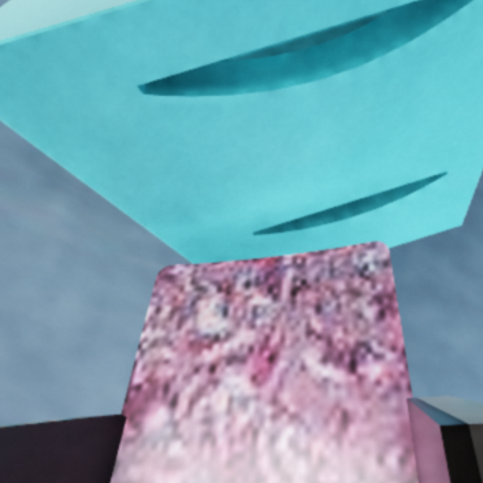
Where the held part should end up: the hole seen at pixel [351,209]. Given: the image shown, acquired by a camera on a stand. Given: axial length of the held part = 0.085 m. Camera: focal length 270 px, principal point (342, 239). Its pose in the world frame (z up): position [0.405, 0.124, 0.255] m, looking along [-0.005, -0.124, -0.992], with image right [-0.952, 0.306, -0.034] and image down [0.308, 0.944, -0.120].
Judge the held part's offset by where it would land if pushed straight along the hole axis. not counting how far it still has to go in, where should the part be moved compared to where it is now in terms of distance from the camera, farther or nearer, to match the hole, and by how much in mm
farther, 8.8 mm
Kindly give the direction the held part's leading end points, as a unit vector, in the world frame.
[-0.21, -0.91, -0.35]
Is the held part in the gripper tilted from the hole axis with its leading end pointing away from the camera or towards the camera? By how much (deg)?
towards, 6 degrees
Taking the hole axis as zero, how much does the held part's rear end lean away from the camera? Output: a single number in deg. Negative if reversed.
6
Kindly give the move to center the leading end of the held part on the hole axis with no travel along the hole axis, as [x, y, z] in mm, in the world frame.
[-22.9, 4.9, -9.8]
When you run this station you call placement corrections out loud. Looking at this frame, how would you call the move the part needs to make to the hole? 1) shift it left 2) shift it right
2
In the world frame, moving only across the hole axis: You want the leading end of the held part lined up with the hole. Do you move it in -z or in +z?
-z
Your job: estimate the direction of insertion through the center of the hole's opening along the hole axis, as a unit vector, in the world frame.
[0.00, -0.90, -0.44]
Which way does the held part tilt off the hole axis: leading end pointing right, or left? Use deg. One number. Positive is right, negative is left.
12
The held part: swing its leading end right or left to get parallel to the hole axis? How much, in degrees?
left, 12 degrees
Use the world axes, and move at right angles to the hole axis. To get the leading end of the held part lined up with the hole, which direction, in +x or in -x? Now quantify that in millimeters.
-x, 22.9 mm
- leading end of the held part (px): (270, 254)
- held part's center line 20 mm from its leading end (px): (264, 344)
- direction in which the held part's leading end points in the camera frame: [-0.06, -0.88, 0.47]
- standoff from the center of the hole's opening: 14.3 mm
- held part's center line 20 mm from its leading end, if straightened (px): (282, 338)
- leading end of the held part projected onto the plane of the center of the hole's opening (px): (264, 210)
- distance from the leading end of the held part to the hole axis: 25.4 mm
